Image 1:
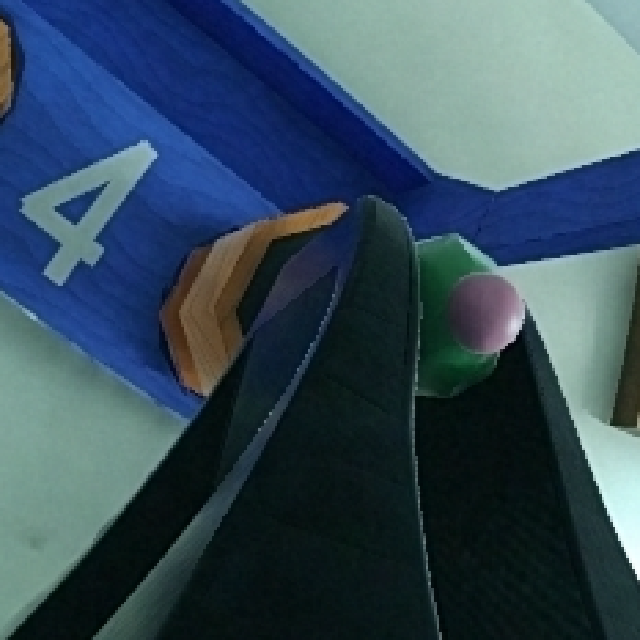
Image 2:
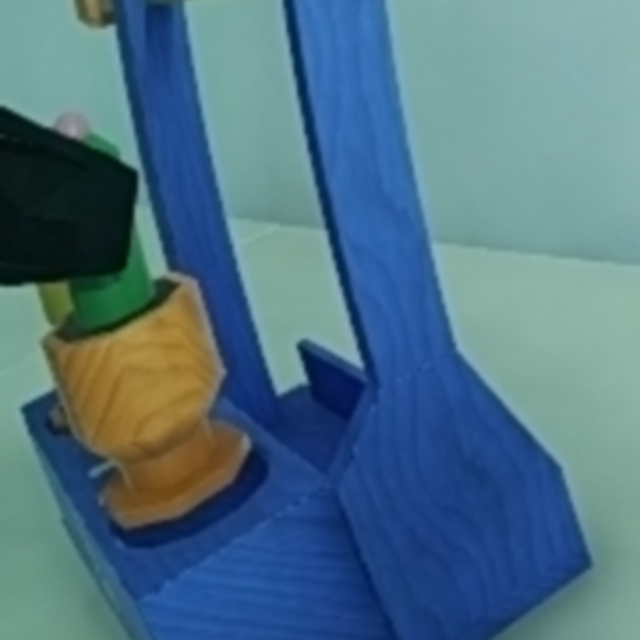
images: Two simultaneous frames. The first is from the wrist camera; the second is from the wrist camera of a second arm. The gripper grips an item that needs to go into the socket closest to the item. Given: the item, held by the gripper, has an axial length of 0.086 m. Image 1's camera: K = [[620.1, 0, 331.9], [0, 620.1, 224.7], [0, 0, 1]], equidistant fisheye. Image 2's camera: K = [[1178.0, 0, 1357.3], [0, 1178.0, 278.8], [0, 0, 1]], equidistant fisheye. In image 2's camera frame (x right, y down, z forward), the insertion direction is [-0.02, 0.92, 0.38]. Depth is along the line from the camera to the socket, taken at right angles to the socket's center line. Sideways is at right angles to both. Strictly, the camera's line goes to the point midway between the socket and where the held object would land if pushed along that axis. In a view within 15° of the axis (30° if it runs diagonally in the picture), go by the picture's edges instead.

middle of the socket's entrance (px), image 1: (254, 325)
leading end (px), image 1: (248, 324)
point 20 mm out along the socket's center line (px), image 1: (288, 323)
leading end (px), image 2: (177, 479)
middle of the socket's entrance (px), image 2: (189, 491)
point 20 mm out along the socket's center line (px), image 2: (159, 413)
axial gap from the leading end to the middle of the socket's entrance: 3.2 mm
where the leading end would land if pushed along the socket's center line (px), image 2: (182, 491)
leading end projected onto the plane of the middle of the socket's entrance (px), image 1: (243, 324)
